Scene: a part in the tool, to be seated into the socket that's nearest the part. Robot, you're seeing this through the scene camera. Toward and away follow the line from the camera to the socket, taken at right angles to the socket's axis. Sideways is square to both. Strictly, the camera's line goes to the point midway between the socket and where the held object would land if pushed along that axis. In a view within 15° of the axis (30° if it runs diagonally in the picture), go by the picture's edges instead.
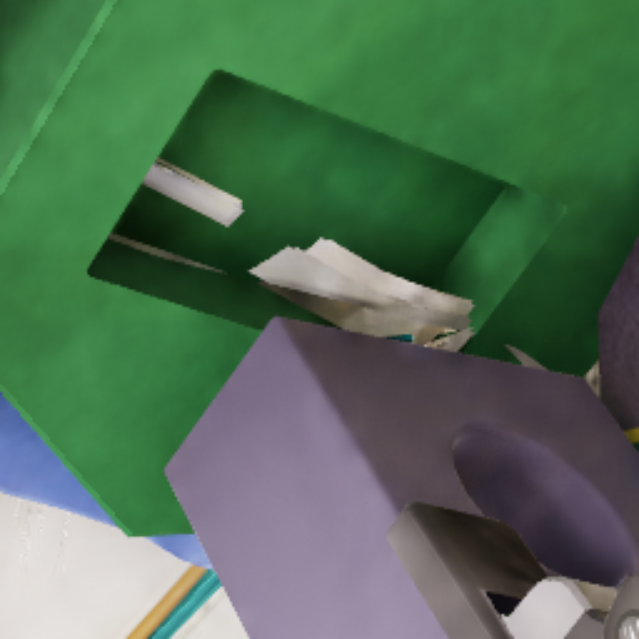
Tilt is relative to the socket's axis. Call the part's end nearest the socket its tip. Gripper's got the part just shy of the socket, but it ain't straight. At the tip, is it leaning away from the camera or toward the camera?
Toward
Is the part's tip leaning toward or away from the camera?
It's leaning toward the camera.
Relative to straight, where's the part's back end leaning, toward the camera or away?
It's leaning away from the camera.
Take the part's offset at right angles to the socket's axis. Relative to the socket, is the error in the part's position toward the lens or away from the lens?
Away from the lens
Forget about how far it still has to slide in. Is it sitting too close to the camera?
No
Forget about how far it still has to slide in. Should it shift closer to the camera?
Yes
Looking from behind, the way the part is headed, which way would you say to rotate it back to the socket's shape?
Clockwise.
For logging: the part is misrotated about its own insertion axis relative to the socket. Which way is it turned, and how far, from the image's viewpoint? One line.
counterclockwise 2 degrees
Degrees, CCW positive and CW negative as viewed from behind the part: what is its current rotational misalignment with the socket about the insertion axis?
2°
